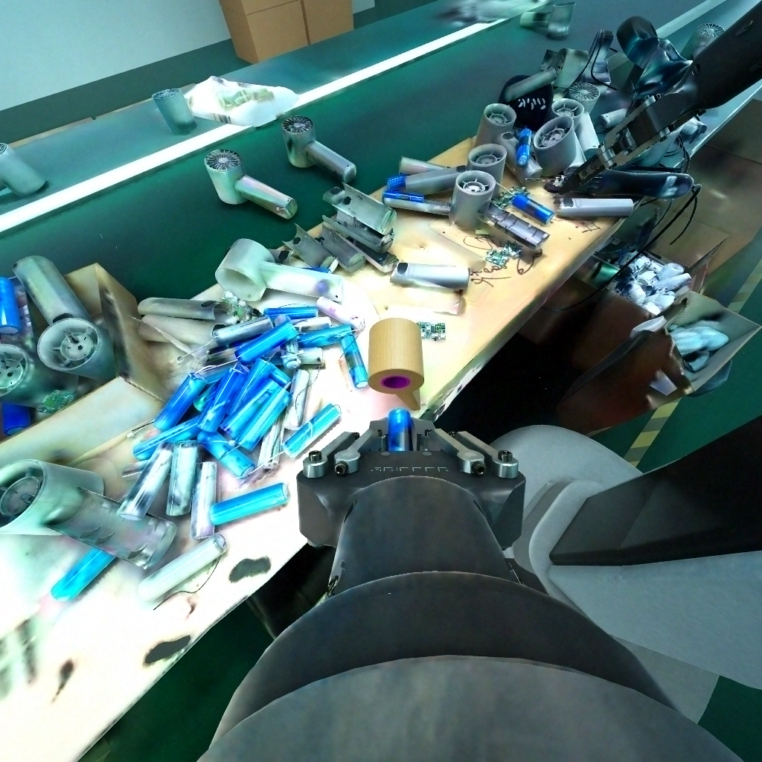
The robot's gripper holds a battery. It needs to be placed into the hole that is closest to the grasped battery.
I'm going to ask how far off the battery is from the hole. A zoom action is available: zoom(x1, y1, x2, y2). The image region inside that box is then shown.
zoom(320, 350, 460, 490)
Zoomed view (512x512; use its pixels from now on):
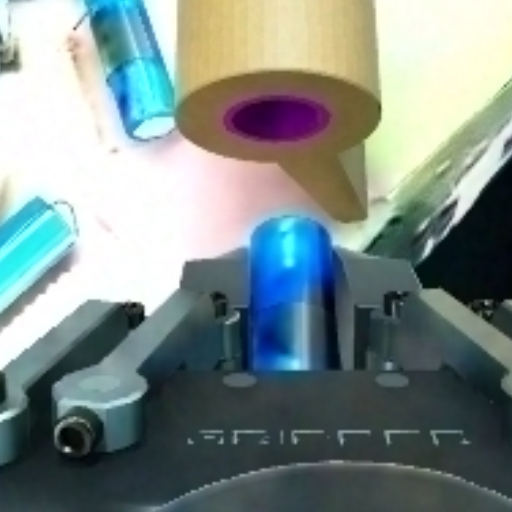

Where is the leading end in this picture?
[290, 237]

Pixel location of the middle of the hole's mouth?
[277, 120]

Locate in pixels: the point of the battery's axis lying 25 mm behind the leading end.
[292, 339]

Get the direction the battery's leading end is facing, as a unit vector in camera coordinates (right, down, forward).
[0.02, -0.75, 0.66]

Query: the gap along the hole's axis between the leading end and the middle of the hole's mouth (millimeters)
30.3 mm

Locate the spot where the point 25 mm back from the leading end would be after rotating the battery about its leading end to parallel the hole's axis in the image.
[292, 350]

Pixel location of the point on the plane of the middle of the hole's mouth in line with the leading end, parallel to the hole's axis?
[287, 114]

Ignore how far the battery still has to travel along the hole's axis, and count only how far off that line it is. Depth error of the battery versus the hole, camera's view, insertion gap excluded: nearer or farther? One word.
nearer

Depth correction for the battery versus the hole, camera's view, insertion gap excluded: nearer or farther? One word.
farther

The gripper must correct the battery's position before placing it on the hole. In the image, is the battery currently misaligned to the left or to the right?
To the right

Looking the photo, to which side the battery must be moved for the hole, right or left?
Left

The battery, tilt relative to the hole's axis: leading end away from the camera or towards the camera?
Away

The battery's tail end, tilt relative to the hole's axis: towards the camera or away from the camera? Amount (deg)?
Towards, 15 degrees

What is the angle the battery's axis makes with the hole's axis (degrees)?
15 degrees
